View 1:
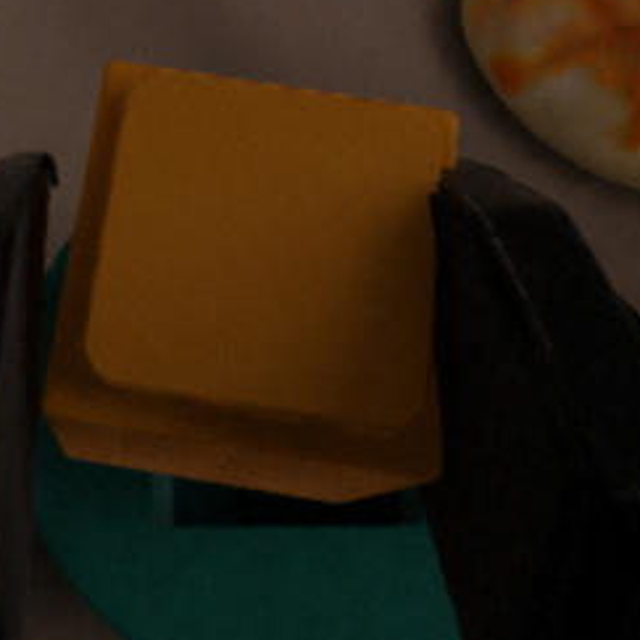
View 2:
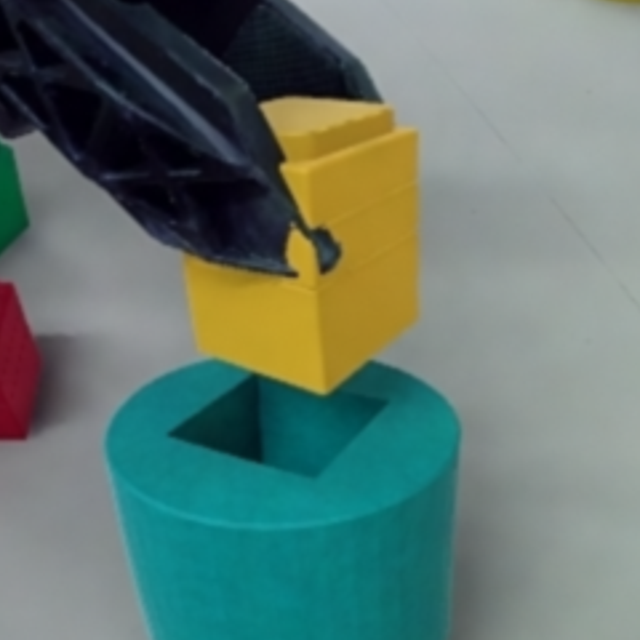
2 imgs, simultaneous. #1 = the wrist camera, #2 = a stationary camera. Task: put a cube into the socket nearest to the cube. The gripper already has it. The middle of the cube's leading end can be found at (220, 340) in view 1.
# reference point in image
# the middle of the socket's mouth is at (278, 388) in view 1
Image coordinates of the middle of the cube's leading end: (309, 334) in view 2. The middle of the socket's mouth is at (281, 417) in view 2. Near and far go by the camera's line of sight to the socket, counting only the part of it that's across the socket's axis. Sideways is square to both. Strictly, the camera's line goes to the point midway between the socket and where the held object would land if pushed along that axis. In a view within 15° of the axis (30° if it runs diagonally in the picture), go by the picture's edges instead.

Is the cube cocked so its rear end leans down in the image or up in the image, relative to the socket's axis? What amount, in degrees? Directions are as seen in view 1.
Down, 1°
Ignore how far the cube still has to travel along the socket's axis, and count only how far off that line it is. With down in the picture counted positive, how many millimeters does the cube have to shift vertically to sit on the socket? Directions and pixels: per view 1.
3.2 mm
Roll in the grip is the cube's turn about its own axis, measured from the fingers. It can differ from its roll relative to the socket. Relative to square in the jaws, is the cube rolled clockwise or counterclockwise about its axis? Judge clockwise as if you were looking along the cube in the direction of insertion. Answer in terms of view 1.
Clockwise
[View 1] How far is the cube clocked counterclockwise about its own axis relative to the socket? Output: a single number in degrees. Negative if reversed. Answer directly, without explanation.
-9
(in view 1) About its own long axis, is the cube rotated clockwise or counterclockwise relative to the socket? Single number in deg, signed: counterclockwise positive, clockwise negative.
-9
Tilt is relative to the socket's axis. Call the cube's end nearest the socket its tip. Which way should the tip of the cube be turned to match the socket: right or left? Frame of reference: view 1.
Right
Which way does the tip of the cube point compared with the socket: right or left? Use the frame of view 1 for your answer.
Left
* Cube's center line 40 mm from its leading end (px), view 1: (264, 247)
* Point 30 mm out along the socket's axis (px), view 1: (275, 341)
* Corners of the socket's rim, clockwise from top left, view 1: (150, 268), (397, 260), (424, 525), (151, 526)
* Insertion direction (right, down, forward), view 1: [0.14, 0.39, 0.91]
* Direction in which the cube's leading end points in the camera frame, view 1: [-0.01, 0.38, 0.93]
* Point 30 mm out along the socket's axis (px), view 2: (277, 269)
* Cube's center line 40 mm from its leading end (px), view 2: (294, 128)
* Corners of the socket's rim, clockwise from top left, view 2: (164, 435), (256, 371), (390, 401), (315, 479)
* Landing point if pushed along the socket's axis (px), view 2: (310, 408)
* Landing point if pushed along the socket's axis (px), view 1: (228, 365)
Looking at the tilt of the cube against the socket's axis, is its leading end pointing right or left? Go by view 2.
Right
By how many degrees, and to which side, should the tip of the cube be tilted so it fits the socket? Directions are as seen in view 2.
5° to the left
